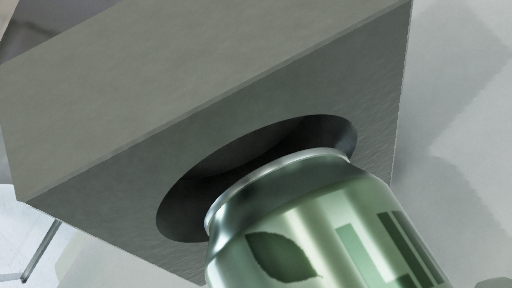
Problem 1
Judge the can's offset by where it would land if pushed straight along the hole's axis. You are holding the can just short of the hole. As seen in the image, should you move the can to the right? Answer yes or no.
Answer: No

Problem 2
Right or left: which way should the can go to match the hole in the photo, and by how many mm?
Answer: Left, 3.3 mm

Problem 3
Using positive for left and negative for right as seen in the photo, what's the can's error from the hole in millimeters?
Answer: -3.3 mm

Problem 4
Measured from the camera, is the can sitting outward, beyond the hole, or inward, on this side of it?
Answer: Outward
